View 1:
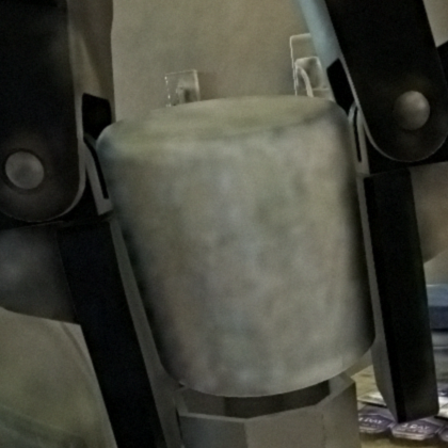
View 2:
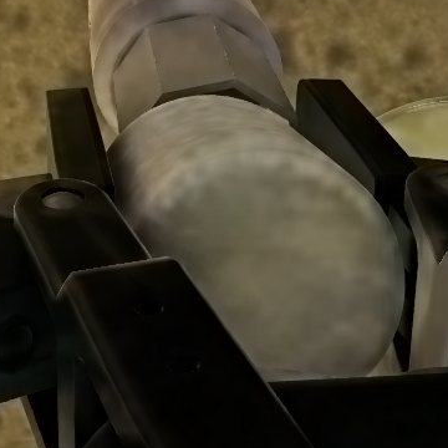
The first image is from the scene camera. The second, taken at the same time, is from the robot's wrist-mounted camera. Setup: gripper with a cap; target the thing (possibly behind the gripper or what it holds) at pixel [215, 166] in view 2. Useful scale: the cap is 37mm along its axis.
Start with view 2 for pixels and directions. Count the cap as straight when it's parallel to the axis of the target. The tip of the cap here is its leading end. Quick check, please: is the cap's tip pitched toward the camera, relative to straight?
No
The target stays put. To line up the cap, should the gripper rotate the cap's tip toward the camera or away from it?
Rotate the tip 11.0° toward the camera.
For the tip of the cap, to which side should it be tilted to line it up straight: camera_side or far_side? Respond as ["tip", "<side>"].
["tip", "camera_side"]
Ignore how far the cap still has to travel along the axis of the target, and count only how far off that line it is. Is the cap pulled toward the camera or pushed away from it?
pushed
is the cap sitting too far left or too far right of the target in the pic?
too far left
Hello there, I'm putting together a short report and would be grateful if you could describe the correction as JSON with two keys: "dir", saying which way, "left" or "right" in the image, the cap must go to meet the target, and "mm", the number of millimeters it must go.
{"dir": "right", "mm": 3.0}
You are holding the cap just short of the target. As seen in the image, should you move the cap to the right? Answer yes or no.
Yes
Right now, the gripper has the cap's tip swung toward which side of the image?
Left
